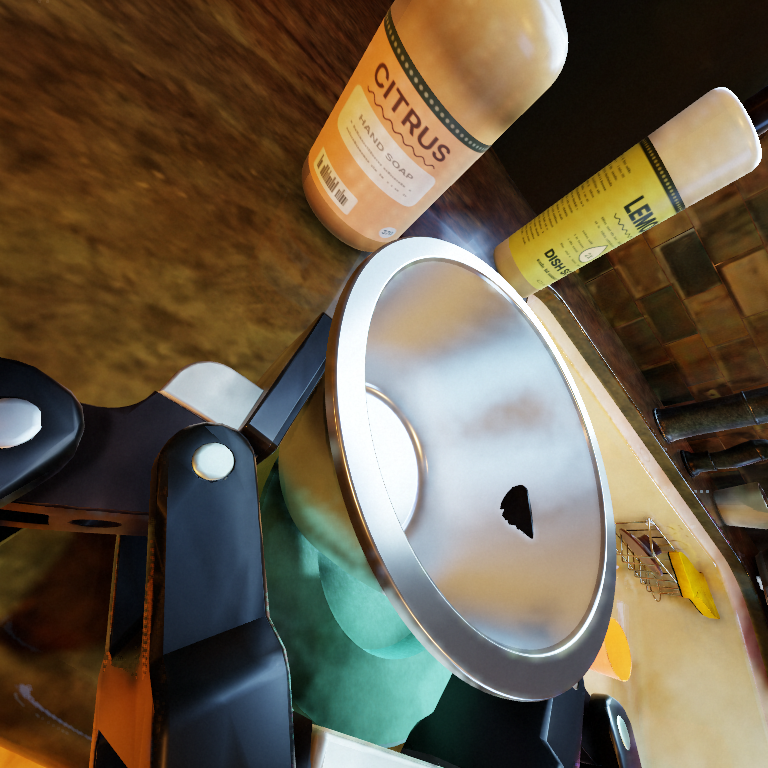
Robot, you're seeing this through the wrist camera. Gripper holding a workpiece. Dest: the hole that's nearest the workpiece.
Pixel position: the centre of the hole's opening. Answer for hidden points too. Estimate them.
(404, 535)

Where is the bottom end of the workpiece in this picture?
(361, 463)

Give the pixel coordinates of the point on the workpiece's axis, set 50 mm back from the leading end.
(485, 428)

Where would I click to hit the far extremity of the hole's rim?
(465, 520)

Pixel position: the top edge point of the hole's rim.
(391, 438)

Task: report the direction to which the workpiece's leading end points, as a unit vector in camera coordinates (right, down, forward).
[-0.63, 0.33, 0.70]

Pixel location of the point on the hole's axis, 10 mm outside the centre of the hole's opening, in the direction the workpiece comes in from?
(425, 534)

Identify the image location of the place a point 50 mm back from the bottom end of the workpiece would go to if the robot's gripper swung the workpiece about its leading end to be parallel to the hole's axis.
(484, 428)

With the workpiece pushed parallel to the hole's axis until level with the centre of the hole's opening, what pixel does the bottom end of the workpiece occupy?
(360, 464)

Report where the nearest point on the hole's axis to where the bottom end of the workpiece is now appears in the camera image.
(405, 535)

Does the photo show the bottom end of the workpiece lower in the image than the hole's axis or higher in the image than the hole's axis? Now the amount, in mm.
Higher, 25 mm

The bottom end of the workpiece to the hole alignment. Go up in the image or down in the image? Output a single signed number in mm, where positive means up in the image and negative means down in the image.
-25

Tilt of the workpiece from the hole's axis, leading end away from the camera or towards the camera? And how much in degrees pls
0°

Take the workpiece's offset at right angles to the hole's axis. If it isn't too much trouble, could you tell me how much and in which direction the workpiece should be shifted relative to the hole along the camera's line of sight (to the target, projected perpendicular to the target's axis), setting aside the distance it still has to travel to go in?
15 mm away from the camera

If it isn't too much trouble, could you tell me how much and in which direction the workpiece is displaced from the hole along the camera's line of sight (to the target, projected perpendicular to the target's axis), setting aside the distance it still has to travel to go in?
15 mm toward the camera
